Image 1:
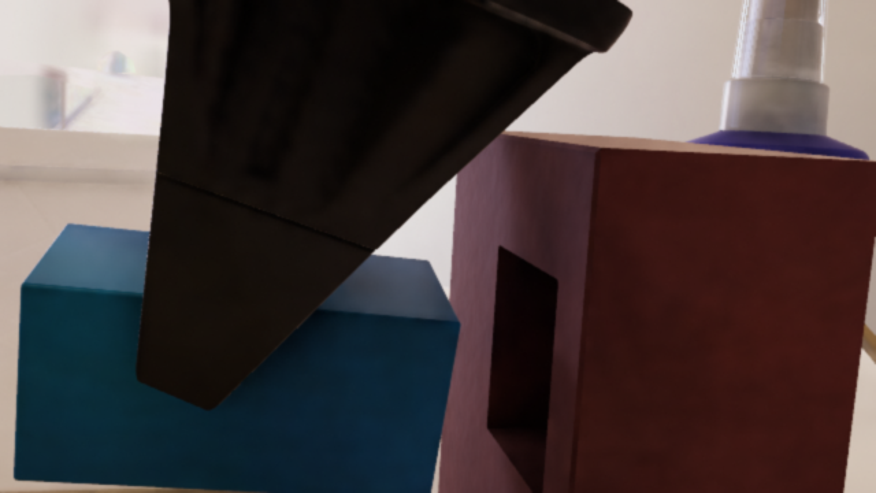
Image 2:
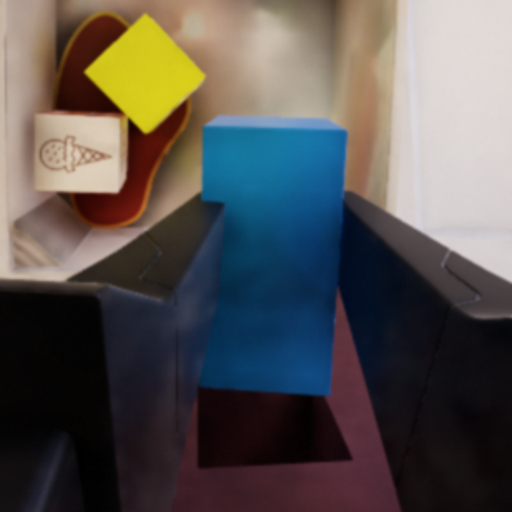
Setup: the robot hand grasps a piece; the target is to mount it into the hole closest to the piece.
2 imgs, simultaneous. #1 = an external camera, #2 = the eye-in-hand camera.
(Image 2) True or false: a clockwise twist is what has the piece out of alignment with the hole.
True

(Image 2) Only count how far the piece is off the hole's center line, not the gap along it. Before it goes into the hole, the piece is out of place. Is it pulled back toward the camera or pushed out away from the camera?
Pushed out

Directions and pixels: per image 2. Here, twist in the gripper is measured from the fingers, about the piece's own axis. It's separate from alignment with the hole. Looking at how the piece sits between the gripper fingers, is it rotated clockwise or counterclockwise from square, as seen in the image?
Clockwise

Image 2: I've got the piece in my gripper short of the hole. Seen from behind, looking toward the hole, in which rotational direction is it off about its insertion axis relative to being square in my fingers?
Clockwise

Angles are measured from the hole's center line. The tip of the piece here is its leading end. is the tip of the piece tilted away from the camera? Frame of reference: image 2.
yes

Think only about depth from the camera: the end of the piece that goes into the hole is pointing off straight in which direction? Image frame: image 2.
Away from the camera
